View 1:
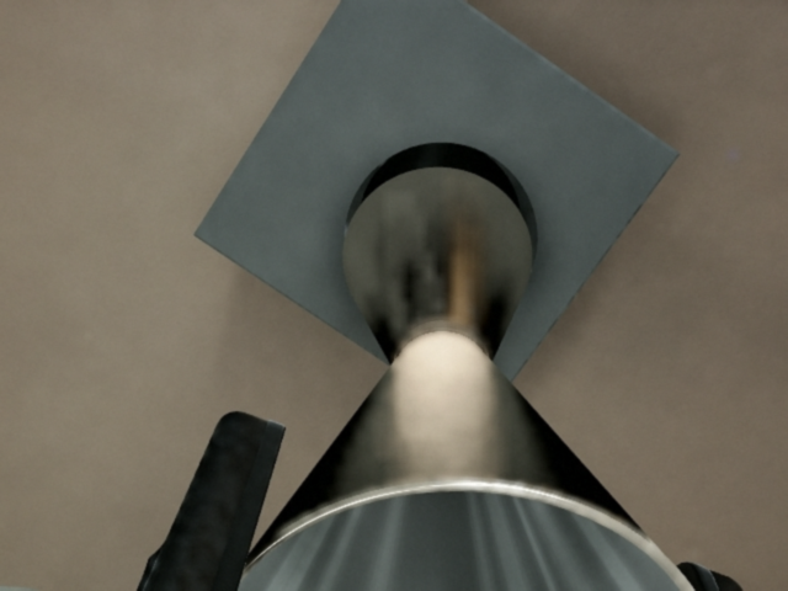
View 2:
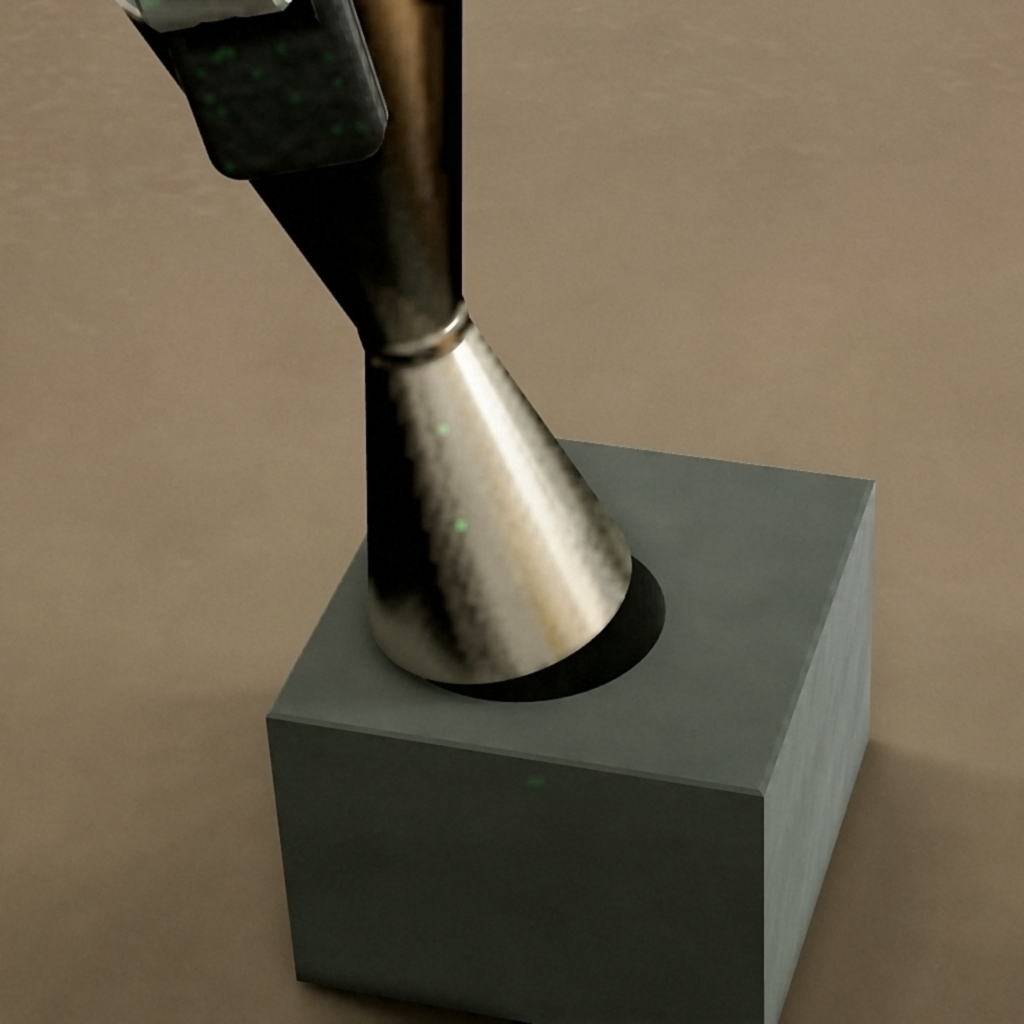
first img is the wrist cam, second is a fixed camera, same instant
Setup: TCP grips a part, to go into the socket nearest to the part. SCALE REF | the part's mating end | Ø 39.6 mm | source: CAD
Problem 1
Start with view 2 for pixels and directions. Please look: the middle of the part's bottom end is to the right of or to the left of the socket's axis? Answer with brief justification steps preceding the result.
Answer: Leading end at [500, 589], socket at [525, 612]
Gap along the axis ≈ 4.7 mm
Pushed straight in, it lands at [501, 614]
Its miss has a component of 23.3 px to the left
Scale that way ≈ 6.79 px/mm
Offset = 23.3 / 6.79 = 3.4 mm
So: left
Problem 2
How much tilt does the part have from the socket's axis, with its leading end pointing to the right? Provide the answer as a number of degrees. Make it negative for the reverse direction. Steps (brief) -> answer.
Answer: Leading end at [500, 589]
50 mm back along its center line: [413, 325]
If it were straight, that would be at [482, 301]
The difference has a component of 70.0 px to the left
At about 7.3 px/mm, that's 70.0 / 7.3 = 9.6 mm
Its tail end leans asin(9.6 / 50) = 11° that way, so its leading end points to the right
So: 11
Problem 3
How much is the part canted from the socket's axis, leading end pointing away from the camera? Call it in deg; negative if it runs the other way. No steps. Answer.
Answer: 4
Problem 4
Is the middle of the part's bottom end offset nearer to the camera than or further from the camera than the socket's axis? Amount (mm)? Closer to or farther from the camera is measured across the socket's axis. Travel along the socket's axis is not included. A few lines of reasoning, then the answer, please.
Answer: Leading end at [500, 589], socket at [525, 612]
Gap along the axis ≈ 4.7 mm
Pushed straight in, it lands at [501, 614]
Its miss has a component of 0.8 px nearer to the camera
Scale that way ≈ 4.18 px/mm
Offset = 0.8 / 4.18 = 0.2 mm
So: nearer, 0.2 mm
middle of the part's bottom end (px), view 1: [437, 259]
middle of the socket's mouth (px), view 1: [440, 240]
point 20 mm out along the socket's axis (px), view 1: [441, 253]
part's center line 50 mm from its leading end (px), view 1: [441, 367]
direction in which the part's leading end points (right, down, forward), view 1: [0.03, -0.38, 0.92]
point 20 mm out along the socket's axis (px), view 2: [519, 503]
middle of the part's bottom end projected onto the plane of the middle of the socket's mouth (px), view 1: [436, 255]
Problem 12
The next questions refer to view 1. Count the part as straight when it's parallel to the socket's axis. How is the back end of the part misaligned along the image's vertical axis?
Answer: Tilted down
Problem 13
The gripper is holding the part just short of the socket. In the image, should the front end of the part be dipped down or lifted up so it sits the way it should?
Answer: down
